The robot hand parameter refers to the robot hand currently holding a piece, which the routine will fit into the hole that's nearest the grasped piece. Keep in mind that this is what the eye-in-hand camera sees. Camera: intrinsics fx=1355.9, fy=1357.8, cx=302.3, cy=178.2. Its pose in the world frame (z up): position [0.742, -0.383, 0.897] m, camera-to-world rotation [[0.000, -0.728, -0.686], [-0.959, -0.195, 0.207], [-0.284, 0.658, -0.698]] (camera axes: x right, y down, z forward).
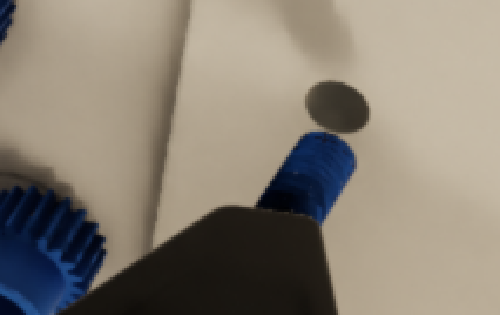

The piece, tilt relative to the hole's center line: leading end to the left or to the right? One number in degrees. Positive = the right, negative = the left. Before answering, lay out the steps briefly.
Leading end at (326, 155)
10 mm back along its center line: (296, 202)
If it were straight, that would be at (304, 207)
The difference has a component of 9.4 px to the left
At about 8.03 px/mm, that's 9.4 / 8.03 = 1.2 mm
Its rear end leans asin(1.2 / 10) = 7° that way, so its leading end points to the right
Answer: 7
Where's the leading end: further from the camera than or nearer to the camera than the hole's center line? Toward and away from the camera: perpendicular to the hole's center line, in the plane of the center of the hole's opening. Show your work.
Leading end at (326, 155), hole at (336, 108)
Gap along the axis ≈ 11.8 mm
Pushed straight in, it lands at (350, 99)
Its miss has a component of 13.4 px nearer to the camera
Scale that way ≈ 5.45 px/mm
Offset = 13.4 / 5.45 = 2.5 mm
Answer: nearer
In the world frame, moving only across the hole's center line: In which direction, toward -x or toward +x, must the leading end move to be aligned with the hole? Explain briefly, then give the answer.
Move to the right ≈ -1.2 mm, along [-0.28, -0.96, 0.00]
Move further from the camera ≈ 2.5 mm, along [-0.96, 0.28, 0.00]
x: -1.2 × -0.28 + 2.5 × -0.96 = -2.1 mm
Answer: -x
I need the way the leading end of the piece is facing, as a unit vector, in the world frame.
[-0.05, -0.11, -0.99]
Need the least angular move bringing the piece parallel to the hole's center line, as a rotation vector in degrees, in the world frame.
[6, -3, 0]
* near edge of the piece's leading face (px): (336, 133)
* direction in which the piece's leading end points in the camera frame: [0.39, -0.60, 0.70]
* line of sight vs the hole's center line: 42°
